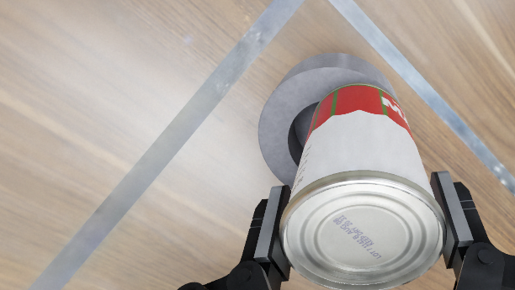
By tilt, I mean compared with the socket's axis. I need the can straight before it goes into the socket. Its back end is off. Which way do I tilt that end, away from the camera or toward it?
Toward the camera.
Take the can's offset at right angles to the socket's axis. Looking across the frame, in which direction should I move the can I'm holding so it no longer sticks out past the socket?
To the left.
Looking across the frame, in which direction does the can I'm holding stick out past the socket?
To the right.
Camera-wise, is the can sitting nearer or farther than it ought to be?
nearer
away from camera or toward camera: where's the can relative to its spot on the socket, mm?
toward camera, 14 mm
